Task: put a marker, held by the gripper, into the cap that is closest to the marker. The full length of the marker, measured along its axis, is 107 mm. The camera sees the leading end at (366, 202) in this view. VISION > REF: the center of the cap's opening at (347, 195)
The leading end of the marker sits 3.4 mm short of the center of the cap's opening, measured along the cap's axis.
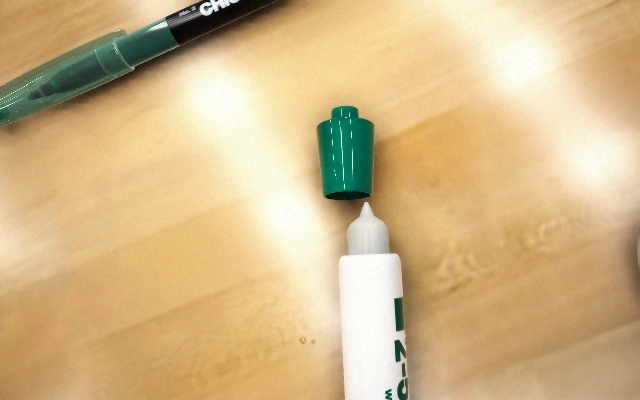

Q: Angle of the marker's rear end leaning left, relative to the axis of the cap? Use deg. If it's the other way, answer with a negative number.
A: -1

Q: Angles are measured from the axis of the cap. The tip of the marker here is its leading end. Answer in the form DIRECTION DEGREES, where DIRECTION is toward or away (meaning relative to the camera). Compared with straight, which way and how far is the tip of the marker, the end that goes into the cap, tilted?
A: toward 4

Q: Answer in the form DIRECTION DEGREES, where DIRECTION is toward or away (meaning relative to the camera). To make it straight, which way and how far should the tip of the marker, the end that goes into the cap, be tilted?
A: away 4

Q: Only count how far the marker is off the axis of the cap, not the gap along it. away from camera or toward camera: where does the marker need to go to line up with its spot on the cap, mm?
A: away from camera, 6 mm
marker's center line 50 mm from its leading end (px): (376, 382)
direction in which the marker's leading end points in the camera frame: [-0.04, -0.99, 0.13]
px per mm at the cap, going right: 3.3
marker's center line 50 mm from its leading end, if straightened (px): (373, 384)
